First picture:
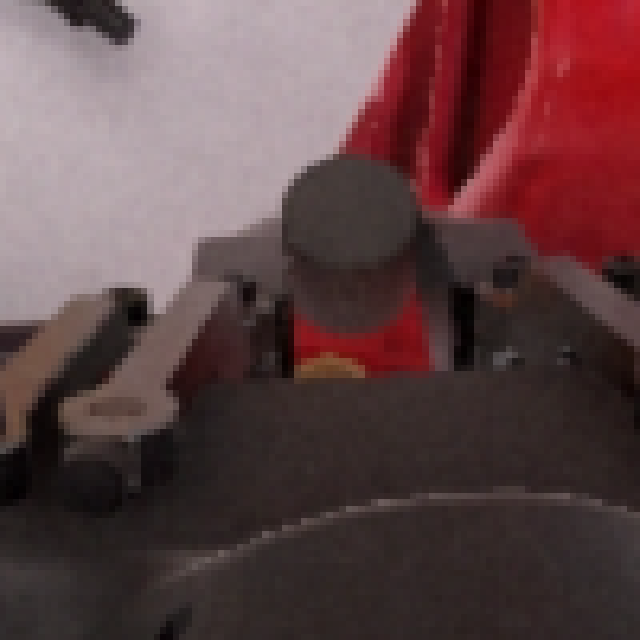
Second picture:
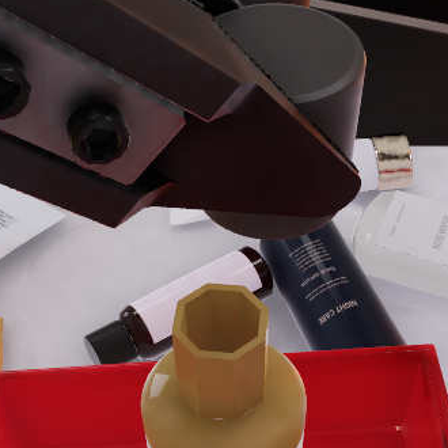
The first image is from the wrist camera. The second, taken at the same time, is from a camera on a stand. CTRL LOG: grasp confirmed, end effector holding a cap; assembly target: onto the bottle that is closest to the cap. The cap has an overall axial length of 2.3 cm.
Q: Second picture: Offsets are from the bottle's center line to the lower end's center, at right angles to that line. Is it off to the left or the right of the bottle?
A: right
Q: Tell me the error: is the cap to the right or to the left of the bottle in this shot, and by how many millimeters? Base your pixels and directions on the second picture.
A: To the right, 7.9 millimeters
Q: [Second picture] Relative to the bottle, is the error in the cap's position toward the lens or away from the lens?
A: Toward the lens
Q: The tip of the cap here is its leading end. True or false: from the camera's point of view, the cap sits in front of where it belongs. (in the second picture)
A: True
